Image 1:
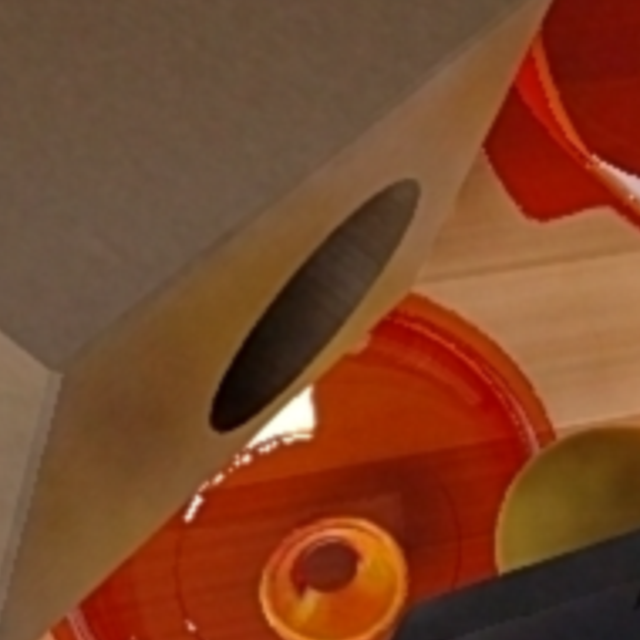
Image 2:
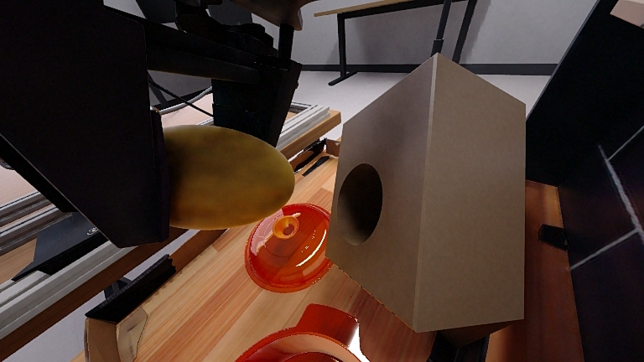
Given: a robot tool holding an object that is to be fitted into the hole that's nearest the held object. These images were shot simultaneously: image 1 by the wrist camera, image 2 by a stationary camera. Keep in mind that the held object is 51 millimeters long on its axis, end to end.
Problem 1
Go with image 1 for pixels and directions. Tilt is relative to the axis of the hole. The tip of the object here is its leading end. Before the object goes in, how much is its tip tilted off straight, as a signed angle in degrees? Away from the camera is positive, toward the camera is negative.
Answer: -10°

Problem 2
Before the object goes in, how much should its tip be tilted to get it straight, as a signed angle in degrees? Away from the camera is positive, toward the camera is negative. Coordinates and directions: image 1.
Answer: +10°

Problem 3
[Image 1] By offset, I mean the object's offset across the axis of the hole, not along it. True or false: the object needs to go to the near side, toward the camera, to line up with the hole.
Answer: False
